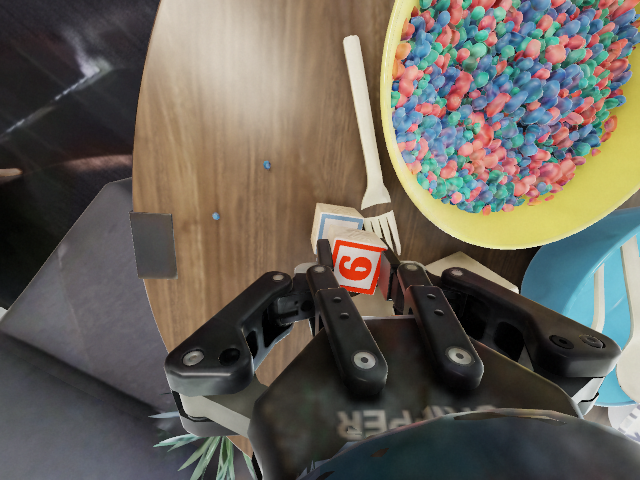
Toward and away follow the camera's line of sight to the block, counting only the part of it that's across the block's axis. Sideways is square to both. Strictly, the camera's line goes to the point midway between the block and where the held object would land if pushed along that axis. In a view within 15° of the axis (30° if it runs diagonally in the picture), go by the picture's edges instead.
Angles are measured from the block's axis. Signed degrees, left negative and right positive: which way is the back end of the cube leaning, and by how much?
-2°
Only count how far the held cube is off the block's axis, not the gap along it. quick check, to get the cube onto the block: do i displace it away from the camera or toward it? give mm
toward the camera, 7.5 mm
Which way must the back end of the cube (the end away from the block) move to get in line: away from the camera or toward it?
Away from the camera
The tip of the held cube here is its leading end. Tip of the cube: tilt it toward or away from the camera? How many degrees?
Toward, 4°
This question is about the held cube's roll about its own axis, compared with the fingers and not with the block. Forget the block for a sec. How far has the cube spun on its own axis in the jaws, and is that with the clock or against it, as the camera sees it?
12 degrees with the clock
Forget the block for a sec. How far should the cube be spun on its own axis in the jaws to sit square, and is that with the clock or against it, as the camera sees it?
12 degrees against the clock
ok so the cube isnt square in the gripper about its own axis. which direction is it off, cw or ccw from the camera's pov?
cw
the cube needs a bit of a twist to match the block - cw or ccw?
ccw
